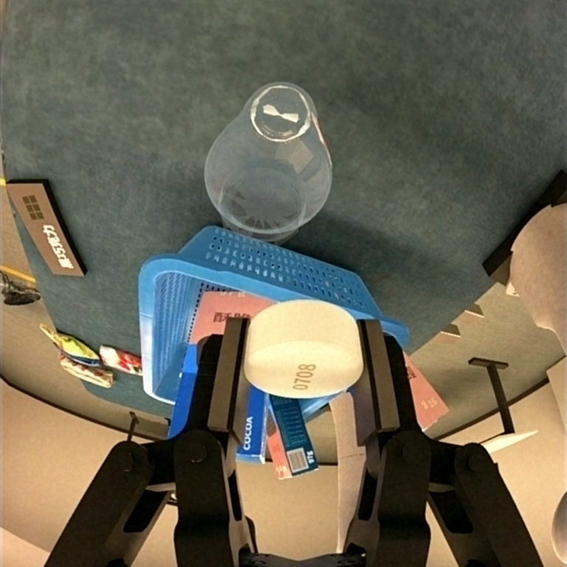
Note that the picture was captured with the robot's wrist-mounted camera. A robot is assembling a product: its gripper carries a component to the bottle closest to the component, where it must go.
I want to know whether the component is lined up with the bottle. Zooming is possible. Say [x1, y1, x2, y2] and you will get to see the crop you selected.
[100, 90, 430, 420]
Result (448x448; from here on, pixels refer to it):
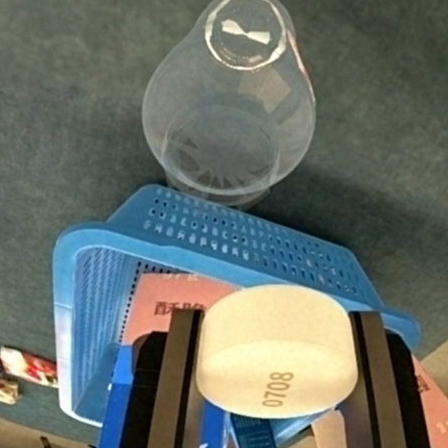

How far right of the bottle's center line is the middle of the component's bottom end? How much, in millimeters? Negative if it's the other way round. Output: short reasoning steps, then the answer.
Leading end at [276, 329], bottle at [216, 174]
Gap along the axis ≈ 34.5 mm
Pushed straight on, it lands at [275, 233]
Its miss has a component of 62.4 px right
Scale that way ≈ 3.52 px/mm
Offset = 62.4 / 3.52 = 17.7 mm
Answer: +17.7

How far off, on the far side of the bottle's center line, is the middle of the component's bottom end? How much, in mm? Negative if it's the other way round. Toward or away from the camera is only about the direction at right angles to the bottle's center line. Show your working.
Leading end at [276, 329], bottle at [216, 174]
Gap along the axis ≈ 34.5 mm
Pushed straight on, it lands at [275, 233]
Its miss has a component of 55.1 px farther from the camera
Scale that way ≈ 2.76 px/mm
Offset = 55.1 / 2.76 = 20.0 mm
Answer: +20.0

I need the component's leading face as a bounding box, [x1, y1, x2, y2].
[202, 281, 349, 365]

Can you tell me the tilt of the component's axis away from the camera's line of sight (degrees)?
56 deg

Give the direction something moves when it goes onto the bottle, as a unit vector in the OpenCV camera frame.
[0.04, -0.72, 0.69]

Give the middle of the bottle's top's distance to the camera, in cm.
10.7 cm
